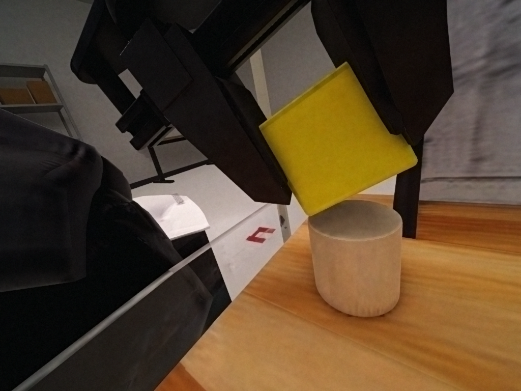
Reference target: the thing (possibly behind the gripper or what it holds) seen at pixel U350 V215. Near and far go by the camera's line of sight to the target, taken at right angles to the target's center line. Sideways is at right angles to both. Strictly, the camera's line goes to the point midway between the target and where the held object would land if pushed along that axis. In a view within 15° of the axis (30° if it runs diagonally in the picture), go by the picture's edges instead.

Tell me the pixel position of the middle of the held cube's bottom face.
[349, 182]

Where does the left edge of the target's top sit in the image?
[307, 215]

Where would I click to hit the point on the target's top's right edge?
[401, 215]

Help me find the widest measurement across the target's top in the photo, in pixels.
95 px

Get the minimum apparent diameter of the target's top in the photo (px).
40 px

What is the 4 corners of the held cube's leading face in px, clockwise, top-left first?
[310, 192], [381, 154], [422, 164], [307, 219]

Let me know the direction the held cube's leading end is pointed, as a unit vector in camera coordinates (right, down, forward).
[0.53, 0.84, 0.09]

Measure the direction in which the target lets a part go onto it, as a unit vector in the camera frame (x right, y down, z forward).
[0.20, 0.93, 0.32]

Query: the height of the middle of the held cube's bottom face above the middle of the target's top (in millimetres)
11.6 mm

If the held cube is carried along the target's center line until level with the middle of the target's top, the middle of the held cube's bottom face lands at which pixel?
[351, 214]

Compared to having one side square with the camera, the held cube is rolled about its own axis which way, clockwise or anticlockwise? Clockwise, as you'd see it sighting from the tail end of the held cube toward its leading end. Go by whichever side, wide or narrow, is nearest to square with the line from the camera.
Anticlockwise

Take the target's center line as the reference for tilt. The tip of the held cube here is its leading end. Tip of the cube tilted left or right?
Right

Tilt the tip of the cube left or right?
Left

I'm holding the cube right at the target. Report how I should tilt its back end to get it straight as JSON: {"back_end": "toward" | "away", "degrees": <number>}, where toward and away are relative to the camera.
{"back_end": "toward", "degrees": 3}

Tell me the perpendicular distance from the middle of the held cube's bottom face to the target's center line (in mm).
0.6 mm
